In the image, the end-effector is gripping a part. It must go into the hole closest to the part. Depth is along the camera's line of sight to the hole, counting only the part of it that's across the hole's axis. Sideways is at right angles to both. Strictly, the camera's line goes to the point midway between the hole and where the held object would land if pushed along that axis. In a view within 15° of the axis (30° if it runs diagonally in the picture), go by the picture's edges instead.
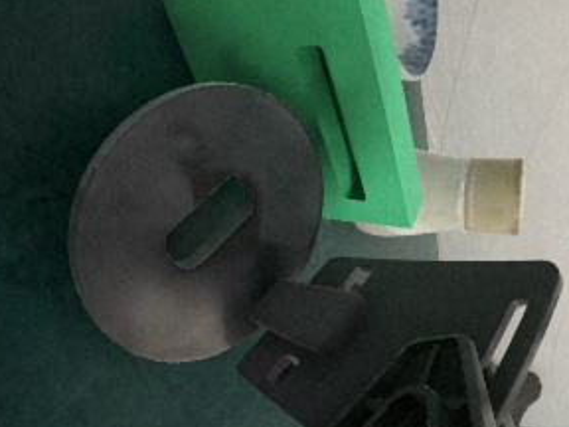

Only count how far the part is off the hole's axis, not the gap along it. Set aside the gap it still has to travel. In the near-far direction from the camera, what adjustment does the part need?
Move it nearer the camera.

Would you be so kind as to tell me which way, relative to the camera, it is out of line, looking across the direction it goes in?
Away from the camera

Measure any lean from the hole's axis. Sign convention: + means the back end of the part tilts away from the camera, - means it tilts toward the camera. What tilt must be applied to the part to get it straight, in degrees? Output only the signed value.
-11

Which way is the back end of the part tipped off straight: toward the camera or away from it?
The back end is tipped away from the camera.

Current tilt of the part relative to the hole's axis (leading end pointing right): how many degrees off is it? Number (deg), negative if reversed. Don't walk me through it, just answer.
+9

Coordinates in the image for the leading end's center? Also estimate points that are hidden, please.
(310, 145)

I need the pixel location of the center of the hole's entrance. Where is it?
(334, 132)

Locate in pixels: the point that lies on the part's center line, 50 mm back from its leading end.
(202, 248)

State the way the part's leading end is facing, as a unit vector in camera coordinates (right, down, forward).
[0.57, -0.58, 0.58]

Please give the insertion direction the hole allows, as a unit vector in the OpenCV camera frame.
[0.36, -0.59, 0.72]

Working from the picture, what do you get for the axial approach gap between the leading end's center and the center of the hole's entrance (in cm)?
0.33 cm

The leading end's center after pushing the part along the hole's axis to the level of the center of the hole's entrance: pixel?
(315, 139)

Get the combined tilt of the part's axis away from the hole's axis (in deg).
14°
